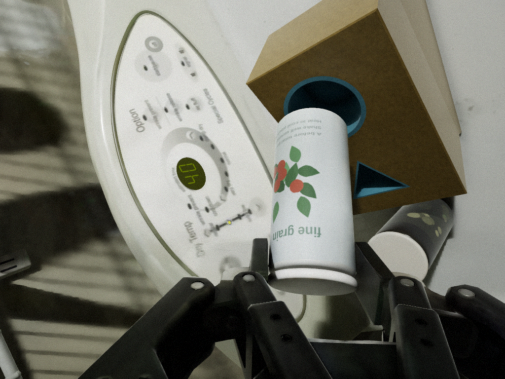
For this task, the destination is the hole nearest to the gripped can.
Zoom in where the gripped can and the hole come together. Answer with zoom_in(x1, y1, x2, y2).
zoom_in(130, 10, 430, 310)
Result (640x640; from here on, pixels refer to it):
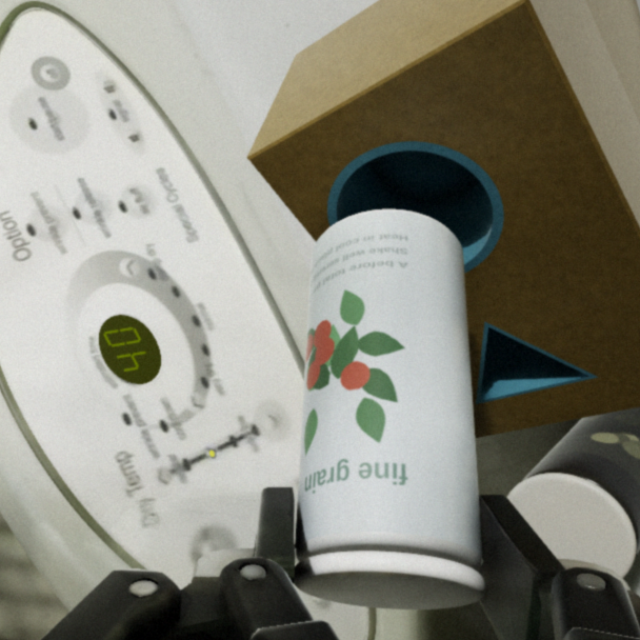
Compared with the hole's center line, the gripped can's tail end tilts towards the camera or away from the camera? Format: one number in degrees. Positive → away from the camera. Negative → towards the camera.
+11
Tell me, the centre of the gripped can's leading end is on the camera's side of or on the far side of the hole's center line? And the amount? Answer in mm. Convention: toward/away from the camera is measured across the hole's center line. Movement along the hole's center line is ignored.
Far side, 4.7 mm
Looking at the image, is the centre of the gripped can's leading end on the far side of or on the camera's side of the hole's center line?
Far side
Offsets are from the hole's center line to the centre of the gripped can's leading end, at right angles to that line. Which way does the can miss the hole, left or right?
left
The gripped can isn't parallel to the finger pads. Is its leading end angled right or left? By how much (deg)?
Right, 3°
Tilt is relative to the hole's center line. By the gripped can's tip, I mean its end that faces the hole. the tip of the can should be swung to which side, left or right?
right
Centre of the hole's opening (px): (412, 218)
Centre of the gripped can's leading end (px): (385, 255)
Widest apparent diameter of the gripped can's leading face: 148 px
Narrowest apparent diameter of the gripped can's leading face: 90 px
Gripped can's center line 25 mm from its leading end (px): (384, 332)
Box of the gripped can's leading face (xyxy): [313, 206, 461, 296]
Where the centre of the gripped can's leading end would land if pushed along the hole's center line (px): (392, 228)
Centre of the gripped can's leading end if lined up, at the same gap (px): (406, 245)
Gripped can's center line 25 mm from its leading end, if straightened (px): (369, 319)
